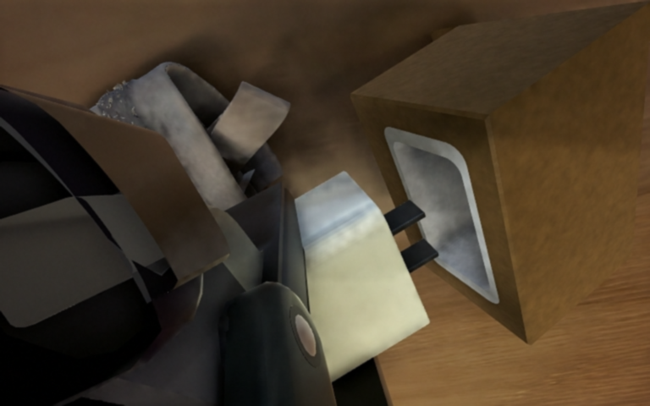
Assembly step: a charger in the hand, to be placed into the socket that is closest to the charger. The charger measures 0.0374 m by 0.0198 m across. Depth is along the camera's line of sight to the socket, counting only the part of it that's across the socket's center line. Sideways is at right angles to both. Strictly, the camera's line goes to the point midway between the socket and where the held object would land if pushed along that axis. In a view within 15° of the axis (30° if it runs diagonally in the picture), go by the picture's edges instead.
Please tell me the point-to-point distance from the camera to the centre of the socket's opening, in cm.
8.2 cm
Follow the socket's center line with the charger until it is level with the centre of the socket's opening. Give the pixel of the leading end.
(443,214)
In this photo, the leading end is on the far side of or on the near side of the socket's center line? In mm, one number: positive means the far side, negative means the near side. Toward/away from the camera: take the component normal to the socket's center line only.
-2
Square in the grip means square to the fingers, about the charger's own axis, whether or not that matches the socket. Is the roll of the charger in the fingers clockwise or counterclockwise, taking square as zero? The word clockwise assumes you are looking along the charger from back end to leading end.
Clockwise
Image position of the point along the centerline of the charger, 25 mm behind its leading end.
(328,285)
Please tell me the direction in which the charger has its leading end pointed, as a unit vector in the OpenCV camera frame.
[0.86, -0.51, 0.04]
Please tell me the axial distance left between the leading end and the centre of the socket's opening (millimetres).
6 mm
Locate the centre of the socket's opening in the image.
(441,218)
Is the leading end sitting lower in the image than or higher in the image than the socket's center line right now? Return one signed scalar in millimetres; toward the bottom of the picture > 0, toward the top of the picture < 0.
-1
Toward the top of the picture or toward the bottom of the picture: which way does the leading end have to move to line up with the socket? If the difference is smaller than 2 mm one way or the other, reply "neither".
neither
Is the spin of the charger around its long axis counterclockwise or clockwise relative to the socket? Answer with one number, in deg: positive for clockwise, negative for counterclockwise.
2.7
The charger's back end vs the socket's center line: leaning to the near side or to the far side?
Far side
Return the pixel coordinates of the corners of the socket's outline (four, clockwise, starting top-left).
(389,139), (458,161), (492,295), (431,253)
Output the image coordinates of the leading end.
(425,228)
